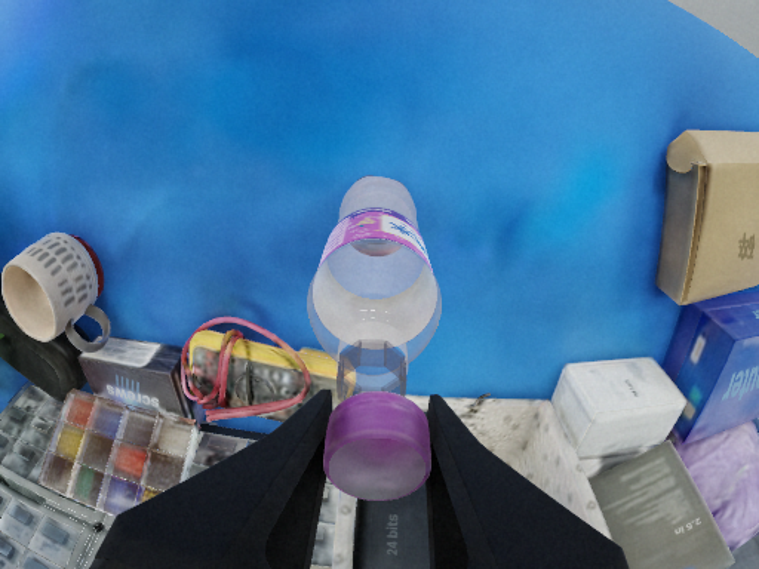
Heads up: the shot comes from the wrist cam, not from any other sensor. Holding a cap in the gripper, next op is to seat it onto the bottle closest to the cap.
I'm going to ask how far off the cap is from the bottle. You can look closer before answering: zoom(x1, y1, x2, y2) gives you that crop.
zoom(280, 340, 450, 510)
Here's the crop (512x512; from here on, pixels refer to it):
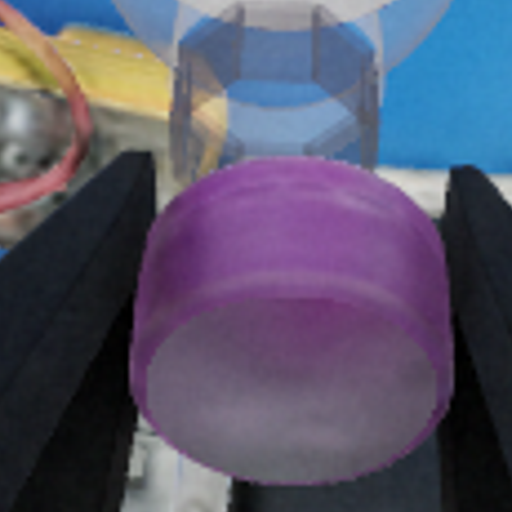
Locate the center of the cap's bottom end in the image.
(294, 271)
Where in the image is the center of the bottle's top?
(273, 152)
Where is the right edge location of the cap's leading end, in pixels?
(444, 273)
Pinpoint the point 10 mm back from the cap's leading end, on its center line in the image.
(292, 342)
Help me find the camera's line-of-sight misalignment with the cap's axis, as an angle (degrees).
42.8
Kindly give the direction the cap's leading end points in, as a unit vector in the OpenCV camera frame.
[0.01, -0.36, 0.93]
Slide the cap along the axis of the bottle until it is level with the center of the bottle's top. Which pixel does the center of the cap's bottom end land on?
(295, 154)
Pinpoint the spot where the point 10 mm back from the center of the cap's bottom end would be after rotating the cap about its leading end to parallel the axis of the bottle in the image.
(293, 349)
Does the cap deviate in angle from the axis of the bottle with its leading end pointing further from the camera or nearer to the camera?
further
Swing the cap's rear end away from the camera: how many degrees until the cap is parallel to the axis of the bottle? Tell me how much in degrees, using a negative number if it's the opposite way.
5.7
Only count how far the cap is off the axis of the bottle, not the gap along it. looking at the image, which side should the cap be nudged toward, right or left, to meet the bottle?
left
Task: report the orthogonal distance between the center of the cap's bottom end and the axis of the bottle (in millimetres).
2.4
